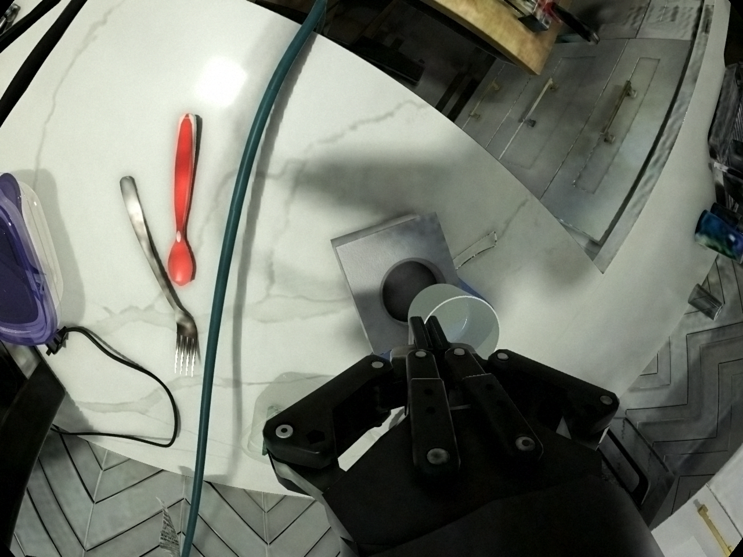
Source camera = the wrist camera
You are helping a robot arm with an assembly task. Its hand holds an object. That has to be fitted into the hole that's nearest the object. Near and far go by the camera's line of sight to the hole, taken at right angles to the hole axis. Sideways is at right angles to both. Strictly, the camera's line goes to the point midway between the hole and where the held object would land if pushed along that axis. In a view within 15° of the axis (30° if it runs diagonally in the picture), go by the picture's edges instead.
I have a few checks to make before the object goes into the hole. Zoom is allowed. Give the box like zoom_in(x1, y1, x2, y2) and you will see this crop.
zoom_in(330, 210, 500, 380)
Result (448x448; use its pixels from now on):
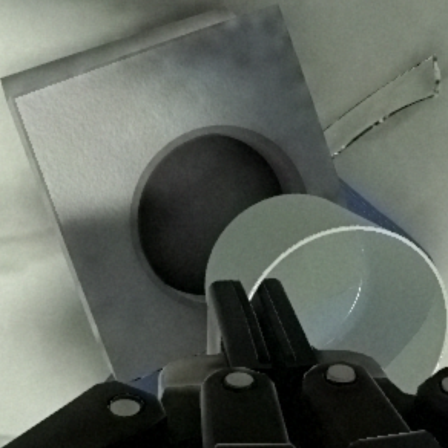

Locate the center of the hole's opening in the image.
(222,219)

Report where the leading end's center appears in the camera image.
(288,277)

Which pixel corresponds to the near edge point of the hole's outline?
(143,189)

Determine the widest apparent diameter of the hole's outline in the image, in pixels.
172 px

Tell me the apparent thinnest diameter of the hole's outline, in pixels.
164 px

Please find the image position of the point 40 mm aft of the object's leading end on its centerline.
(336,326)

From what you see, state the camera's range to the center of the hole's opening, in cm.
22.3 cm

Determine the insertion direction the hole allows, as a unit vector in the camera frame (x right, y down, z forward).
[-0.15, -0.04, 0.99]

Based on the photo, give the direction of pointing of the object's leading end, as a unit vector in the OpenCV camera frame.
[-0.05, -0.15, 0.99]

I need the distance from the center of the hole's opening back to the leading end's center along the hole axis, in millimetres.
14.1 mm

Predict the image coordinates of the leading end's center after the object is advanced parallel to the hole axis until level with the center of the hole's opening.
(270,270)

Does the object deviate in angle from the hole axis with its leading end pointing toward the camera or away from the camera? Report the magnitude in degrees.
Away, 3°

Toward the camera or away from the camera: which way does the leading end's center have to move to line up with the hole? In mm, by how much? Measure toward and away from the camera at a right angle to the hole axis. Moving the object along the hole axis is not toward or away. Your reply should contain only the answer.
Toward, 18.3 mm

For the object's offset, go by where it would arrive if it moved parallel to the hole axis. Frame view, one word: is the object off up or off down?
down

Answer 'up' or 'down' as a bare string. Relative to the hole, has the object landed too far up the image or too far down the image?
down

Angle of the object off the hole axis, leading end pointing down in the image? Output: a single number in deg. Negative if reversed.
-8

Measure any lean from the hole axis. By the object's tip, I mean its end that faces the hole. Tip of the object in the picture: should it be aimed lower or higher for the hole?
lower

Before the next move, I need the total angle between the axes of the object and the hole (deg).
8°
